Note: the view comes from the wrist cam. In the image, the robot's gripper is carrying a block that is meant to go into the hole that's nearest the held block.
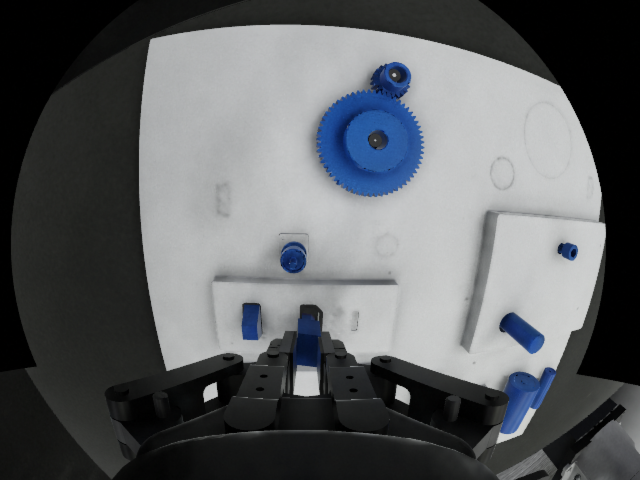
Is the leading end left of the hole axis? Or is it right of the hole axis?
left
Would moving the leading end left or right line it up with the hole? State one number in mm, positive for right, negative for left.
2.7
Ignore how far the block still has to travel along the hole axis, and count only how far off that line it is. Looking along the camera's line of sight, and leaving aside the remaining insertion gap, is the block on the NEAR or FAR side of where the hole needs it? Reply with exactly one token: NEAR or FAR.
FAR
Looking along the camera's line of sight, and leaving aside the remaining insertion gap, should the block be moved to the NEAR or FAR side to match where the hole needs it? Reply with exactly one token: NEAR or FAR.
NEAR
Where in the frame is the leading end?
x=307, y=326
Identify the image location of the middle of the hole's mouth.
x=311, y=321
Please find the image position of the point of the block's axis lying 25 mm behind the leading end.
x=306, y=348
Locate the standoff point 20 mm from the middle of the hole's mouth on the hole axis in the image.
x=312, y=338
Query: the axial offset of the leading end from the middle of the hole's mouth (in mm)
2.6 mm
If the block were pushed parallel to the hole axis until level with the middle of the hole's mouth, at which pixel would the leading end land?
x=306, y=324
